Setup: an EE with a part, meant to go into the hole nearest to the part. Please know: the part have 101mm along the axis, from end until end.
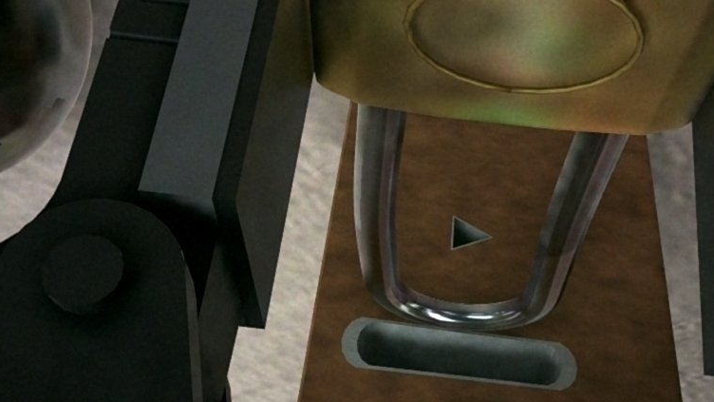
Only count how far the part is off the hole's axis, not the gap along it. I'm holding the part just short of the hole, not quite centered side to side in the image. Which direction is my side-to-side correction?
Rightward.

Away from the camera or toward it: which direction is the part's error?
Away from the camera.

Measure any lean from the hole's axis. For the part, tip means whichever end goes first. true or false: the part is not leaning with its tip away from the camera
false
